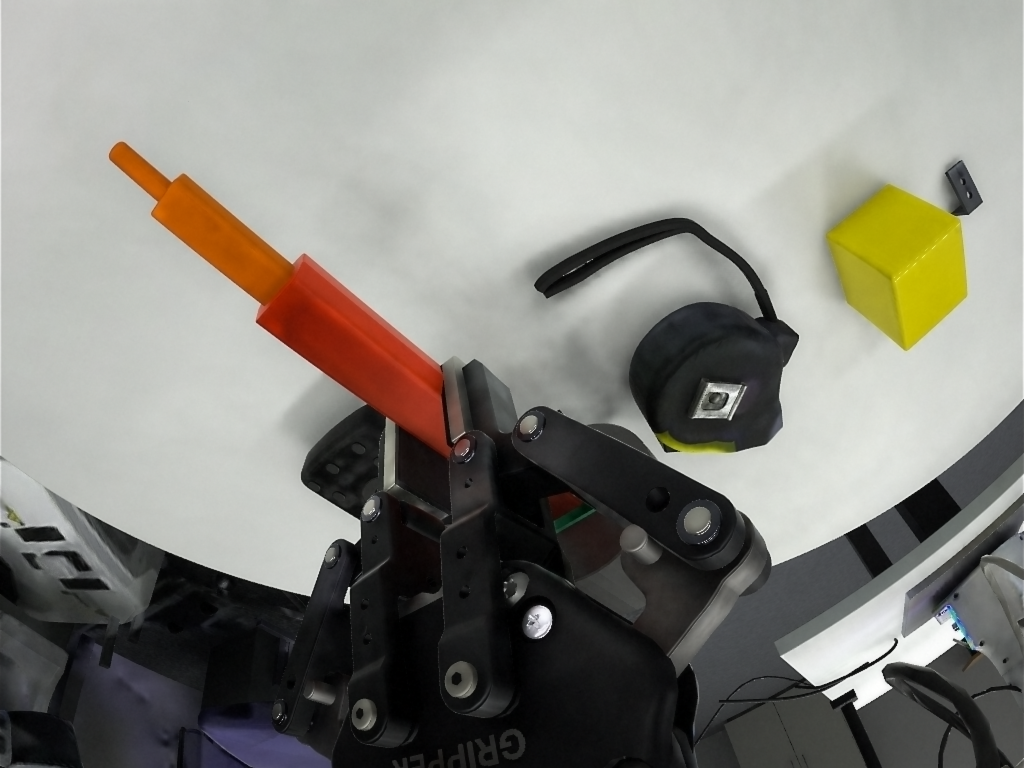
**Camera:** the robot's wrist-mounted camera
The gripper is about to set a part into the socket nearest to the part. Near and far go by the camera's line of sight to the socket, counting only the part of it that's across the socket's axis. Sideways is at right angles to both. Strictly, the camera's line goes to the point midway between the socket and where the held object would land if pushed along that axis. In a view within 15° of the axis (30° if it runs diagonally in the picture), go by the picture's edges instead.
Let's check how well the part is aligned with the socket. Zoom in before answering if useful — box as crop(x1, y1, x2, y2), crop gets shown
crop(510, 420, 640, 550)
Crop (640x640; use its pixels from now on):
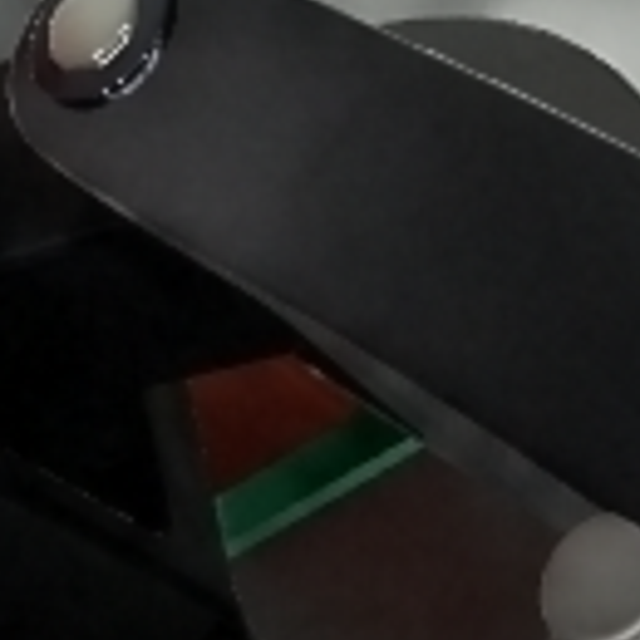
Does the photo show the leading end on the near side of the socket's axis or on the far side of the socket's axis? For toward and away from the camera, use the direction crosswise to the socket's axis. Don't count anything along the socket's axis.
far side
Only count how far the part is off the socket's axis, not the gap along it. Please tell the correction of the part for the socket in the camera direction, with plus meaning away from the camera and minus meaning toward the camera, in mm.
-2.1 mm
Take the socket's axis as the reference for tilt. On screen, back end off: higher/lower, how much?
Lower, 3°
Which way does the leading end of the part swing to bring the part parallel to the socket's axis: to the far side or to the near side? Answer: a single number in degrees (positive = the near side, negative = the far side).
4
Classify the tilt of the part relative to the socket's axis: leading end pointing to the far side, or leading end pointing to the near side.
far side
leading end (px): (249, 383)
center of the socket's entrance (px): (296, 387)
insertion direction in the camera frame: [0.60, 0.59, 0.54]
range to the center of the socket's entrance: 21.0 cm
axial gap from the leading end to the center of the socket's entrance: 2.5 mm
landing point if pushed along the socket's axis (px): (265, 396)
